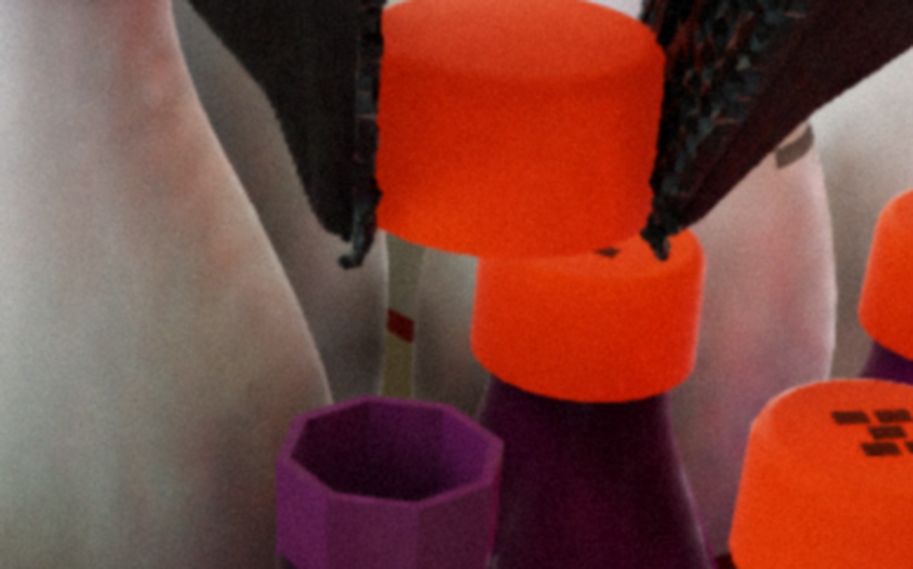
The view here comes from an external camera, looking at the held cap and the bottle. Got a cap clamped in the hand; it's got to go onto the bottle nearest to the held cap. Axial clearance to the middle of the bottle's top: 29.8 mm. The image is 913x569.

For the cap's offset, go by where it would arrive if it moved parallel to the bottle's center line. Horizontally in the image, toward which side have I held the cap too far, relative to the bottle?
The right.
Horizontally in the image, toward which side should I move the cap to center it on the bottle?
The left.
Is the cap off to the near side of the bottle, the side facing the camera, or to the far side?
near
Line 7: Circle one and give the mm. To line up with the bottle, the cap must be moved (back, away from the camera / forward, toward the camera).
Back, away from the camera, 1.1 mm
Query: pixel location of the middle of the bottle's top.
[391, 449]
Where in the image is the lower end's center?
[502, 193]
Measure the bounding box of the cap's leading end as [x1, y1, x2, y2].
[349, 135, 656, 259]
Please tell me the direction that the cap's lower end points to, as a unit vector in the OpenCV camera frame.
[-0.05, 0.79, 0.61]
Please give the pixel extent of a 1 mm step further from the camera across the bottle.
4.6
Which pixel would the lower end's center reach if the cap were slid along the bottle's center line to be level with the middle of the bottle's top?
[483, 459]
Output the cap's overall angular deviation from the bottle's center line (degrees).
1
